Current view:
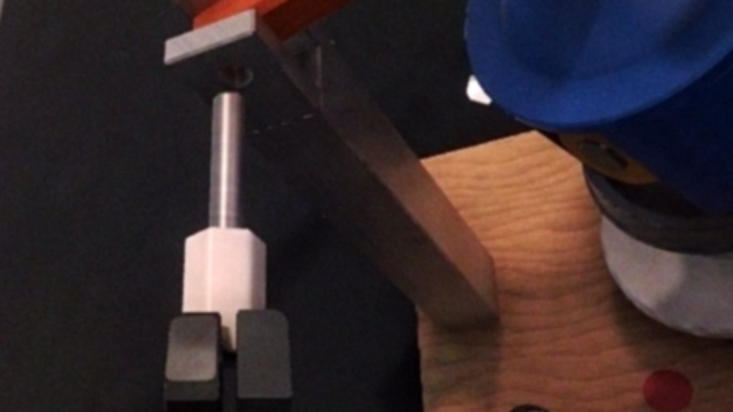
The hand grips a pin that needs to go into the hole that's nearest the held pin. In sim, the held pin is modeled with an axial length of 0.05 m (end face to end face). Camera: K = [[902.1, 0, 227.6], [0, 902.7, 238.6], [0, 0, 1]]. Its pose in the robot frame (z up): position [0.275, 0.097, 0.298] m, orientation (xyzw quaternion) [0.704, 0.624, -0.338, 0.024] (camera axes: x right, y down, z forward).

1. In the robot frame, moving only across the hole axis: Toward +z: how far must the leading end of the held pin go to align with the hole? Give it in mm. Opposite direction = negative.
-5
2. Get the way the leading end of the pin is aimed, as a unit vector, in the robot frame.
[-0.99, 0.08, 0.10]
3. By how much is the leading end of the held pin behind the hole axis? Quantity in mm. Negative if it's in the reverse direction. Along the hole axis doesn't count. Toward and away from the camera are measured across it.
-5
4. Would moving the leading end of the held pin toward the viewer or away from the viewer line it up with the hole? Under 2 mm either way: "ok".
Away
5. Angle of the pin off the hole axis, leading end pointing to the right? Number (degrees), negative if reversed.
0
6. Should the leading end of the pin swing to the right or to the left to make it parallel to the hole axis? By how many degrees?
0°
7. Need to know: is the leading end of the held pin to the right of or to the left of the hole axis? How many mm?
1 mm left
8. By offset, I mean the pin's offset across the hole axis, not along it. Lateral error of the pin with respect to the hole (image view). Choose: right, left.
Left
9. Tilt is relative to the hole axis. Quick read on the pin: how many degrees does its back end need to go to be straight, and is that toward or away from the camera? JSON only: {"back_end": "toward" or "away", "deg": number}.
{"back_end": "toward", "deg": 7}
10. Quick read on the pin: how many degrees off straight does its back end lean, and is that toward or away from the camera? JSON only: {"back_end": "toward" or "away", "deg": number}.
{"back_end": "away", "deg": 7}
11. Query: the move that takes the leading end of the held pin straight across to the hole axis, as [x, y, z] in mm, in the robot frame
[-0.1, -2.1, -4.9]
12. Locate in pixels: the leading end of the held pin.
(229, 96)
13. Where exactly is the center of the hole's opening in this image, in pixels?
(233, 75)
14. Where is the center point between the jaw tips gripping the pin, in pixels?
(229, 338)
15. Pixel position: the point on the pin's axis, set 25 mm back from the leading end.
(226, 222)
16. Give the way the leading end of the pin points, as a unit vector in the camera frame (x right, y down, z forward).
[0.02, -0.94, 0.33]
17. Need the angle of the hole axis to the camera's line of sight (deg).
54
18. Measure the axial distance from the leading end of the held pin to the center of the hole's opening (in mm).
9
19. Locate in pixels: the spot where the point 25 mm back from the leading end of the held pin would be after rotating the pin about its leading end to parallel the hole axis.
(225, 216)
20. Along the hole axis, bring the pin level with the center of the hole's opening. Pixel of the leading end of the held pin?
(230, 59)
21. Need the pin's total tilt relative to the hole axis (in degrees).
7
